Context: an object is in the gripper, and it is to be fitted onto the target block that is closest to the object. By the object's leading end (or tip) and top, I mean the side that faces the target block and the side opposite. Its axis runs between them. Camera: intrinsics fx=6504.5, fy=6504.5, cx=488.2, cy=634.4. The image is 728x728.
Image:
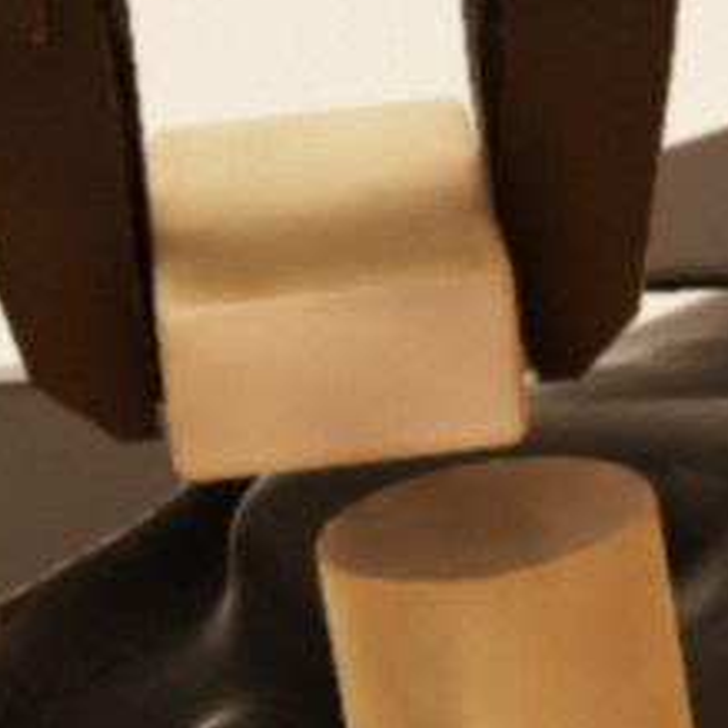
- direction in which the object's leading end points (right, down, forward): [0.10, 0.95, 0.31]
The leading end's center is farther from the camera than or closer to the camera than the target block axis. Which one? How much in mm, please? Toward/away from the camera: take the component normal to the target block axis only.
farther, 9.8 mm
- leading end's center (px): x=337, y=368
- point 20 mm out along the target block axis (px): x=447, y=295
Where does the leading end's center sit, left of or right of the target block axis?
left
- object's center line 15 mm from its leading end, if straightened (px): x=308, y=202
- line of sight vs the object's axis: 74.4 degrees
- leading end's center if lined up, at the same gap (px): x=462, y=383
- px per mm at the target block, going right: 11.8
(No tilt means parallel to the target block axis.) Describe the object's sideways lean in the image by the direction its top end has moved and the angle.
Right, 3.4°
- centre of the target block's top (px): x=484, y=517
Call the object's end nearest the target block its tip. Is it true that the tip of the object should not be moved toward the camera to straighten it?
Yes
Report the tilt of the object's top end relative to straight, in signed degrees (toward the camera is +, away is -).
-2.8°
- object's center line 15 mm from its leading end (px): x=318, y=198
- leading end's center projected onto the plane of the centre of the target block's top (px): x=361, y=499
